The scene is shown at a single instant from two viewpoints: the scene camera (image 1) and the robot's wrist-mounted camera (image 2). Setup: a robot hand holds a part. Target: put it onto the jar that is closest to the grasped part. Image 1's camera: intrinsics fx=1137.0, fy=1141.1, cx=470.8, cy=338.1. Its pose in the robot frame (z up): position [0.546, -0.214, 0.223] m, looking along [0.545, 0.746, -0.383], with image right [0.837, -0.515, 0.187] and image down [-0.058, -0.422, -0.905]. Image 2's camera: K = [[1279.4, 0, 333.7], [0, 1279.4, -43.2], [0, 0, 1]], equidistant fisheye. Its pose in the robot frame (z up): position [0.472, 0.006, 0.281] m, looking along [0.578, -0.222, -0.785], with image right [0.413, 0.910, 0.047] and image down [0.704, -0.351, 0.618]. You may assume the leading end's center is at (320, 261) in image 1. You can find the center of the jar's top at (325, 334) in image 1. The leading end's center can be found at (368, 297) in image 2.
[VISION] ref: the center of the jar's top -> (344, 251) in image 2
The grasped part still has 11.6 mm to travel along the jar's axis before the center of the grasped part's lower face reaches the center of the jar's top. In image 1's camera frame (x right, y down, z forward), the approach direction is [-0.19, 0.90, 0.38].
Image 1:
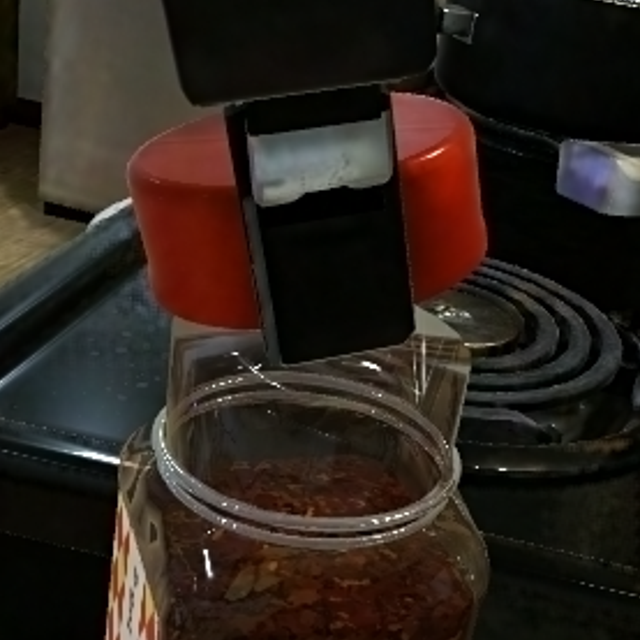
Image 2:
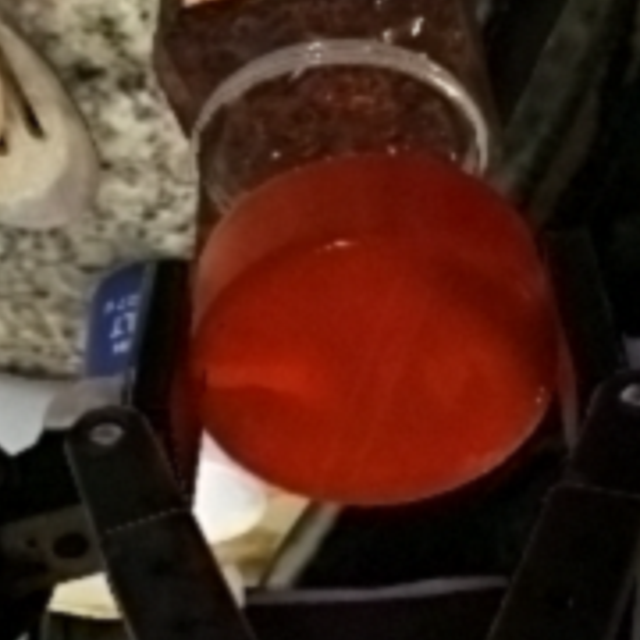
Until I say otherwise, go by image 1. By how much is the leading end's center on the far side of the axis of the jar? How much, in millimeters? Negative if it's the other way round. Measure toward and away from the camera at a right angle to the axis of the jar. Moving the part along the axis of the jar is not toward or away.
3.1
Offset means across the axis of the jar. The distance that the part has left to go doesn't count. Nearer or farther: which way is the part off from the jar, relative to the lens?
Farther
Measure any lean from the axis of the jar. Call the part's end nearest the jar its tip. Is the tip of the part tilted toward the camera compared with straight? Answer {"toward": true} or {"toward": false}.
{"toward": false}
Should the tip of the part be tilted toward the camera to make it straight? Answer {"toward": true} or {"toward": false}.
{"toward": true}
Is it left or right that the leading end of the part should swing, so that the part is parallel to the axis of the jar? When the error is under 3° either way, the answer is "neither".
left
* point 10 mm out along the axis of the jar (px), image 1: (333, 279)
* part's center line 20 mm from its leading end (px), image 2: (374, 377)
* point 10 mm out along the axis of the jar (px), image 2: (347, 298)
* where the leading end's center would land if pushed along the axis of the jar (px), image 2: (364, 242)
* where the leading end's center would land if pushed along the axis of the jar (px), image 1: (311, 324)
